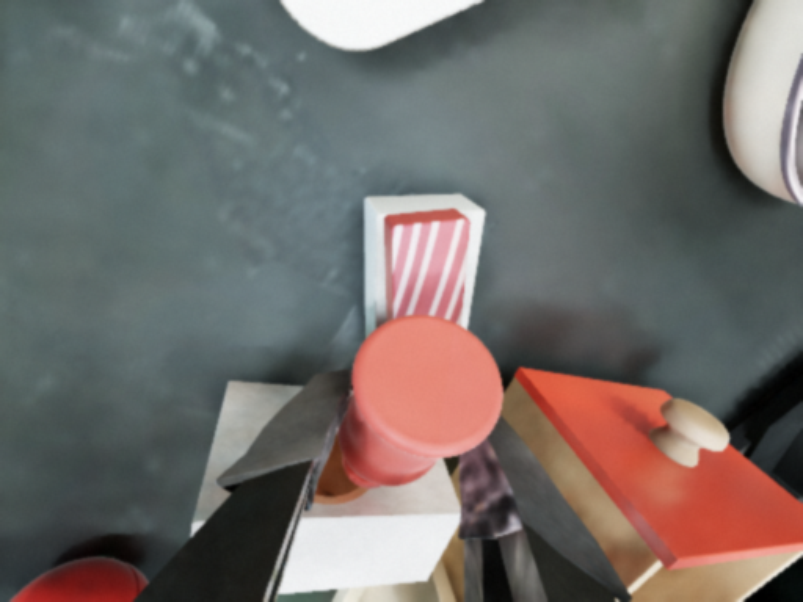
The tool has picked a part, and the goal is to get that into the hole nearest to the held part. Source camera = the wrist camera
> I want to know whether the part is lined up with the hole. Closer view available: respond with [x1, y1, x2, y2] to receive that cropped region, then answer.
[150, 130, 590, 570]
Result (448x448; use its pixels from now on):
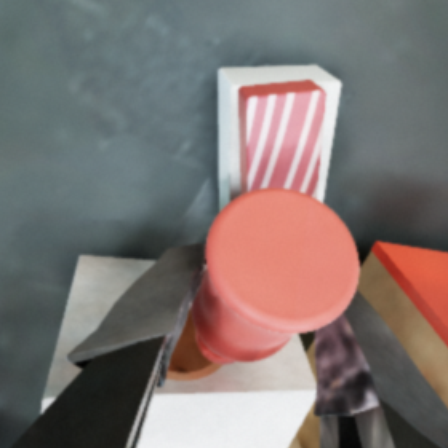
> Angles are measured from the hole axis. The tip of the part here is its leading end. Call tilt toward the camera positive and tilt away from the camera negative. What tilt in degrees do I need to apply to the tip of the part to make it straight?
+28°
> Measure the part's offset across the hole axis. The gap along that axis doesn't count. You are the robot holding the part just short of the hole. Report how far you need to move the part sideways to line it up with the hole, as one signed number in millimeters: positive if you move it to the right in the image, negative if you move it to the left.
-13.9 mm
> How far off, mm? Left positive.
-13.9 mm
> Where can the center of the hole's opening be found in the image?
(182, 334)
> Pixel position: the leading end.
(224, 333)
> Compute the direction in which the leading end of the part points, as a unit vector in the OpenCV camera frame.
[-0.24, 0.55, 0.80]
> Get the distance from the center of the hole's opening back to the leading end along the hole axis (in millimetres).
5.8 mm
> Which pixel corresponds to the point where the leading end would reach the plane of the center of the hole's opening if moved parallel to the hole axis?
(220, 344)
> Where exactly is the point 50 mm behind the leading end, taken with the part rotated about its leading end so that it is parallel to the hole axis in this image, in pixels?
(266, 216)
